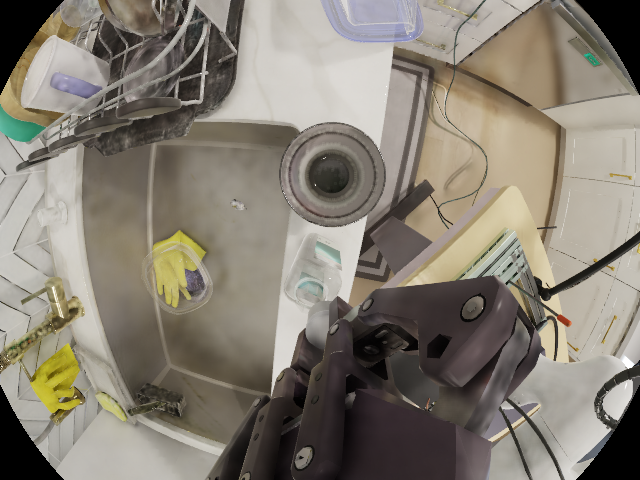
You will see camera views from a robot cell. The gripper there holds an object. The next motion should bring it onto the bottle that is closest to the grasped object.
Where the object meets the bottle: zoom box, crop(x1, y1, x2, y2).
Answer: crop(270, 250, 380, 360)
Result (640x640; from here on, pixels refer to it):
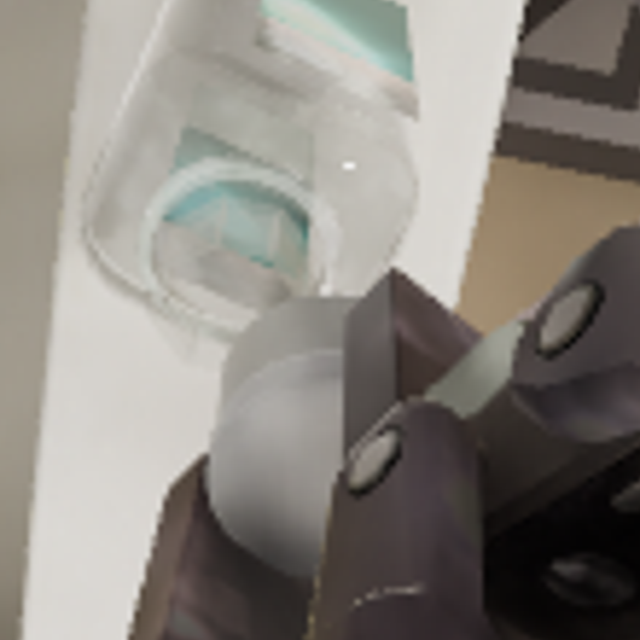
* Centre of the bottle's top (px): [229, 309]
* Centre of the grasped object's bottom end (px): [329, 390]
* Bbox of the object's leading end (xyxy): [220, 292, 439, 481]
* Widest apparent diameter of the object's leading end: 220 px
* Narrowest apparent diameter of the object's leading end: 189 px
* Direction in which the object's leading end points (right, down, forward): [0.02, -0.18, 0.98]
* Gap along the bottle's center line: 9 mm
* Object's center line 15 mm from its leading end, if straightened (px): [326, 473]
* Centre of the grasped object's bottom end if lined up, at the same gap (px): [222, 350]
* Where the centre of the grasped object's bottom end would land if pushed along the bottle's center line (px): [331, 347]
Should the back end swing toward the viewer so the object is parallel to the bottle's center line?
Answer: No
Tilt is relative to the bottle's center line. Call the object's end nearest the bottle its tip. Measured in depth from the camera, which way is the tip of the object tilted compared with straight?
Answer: Away from the camera
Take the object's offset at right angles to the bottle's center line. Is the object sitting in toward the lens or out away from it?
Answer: out
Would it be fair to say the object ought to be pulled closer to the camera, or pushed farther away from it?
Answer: pulled
